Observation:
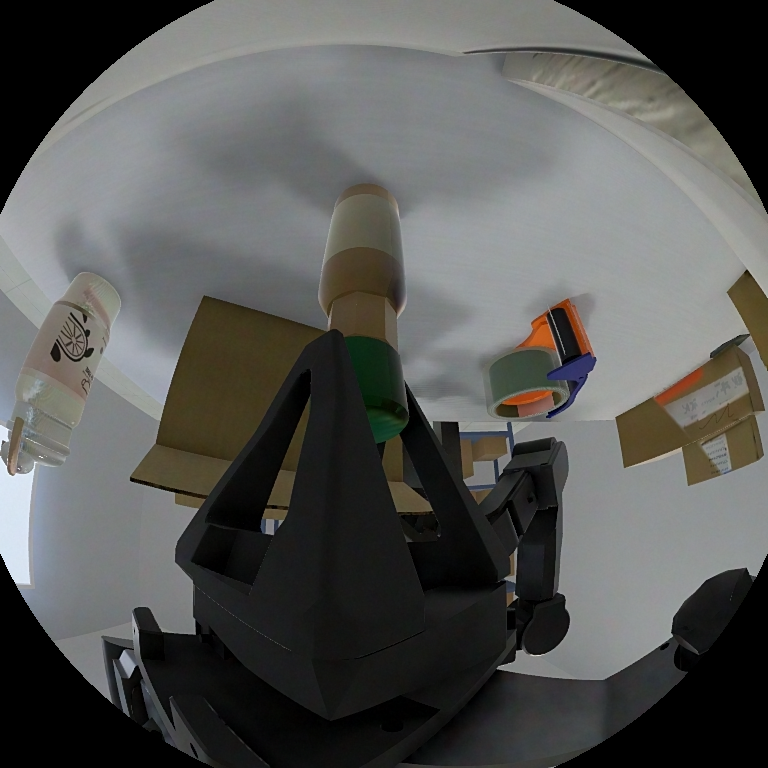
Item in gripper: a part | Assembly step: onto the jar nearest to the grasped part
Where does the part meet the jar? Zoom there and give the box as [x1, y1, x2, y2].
[260, 260, 420, 420]
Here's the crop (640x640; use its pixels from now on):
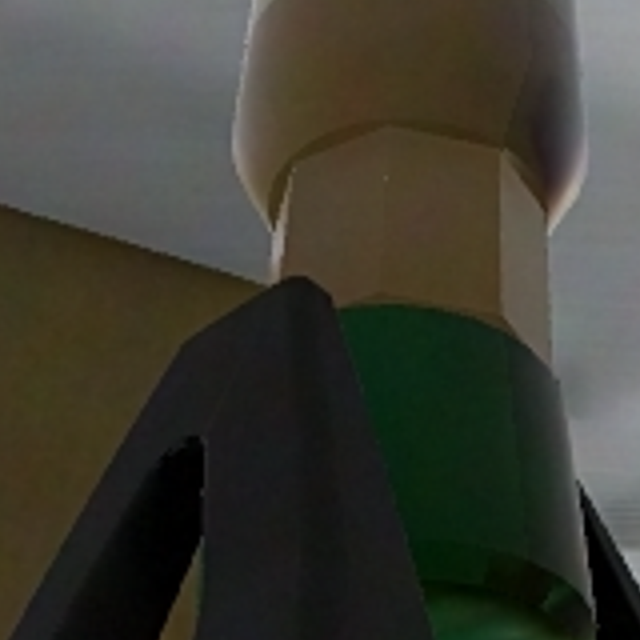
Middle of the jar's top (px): [400, 383]
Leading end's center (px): [389, 431]
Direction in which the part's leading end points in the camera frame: [-0.07, -0.82, 0.56]
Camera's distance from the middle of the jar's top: 10.4 cm
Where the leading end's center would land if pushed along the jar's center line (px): [391, 381]
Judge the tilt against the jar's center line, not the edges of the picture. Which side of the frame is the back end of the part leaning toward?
Right
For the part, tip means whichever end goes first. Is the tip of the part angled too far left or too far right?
Too far left
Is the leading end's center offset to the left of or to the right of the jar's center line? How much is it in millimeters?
Left, 1 mm
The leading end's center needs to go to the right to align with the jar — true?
Yes
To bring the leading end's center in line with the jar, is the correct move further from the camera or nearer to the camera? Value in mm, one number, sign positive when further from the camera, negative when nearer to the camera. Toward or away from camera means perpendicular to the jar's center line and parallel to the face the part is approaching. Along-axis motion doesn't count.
0
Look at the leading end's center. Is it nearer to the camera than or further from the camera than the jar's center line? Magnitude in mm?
0 mm
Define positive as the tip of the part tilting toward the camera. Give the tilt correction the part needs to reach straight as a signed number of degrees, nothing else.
8
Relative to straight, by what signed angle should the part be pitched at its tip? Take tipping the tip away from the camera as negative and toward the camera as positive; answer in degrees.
+8°
